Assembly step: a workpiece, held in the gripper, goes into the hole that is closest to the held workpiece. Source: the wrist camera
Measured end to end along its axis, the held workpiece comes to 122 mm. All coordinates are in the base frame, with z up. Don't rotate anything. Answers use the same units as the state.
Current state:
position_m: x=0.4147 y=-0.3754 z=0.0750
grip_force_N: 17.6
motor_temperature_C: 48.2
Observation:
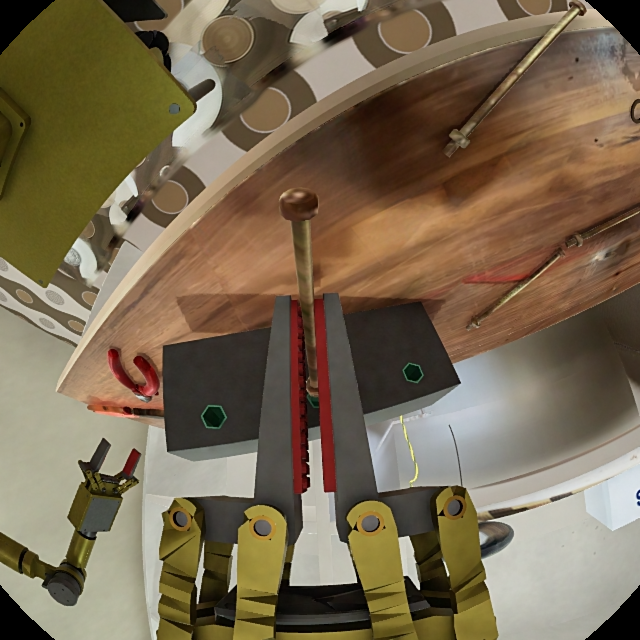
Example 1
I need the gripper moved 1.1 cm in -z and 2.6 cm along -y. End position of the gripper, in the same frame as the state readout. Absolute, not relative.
x=0.4147 y=-0.4014 z=0.0640
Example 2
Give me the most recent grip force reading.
17.6 N
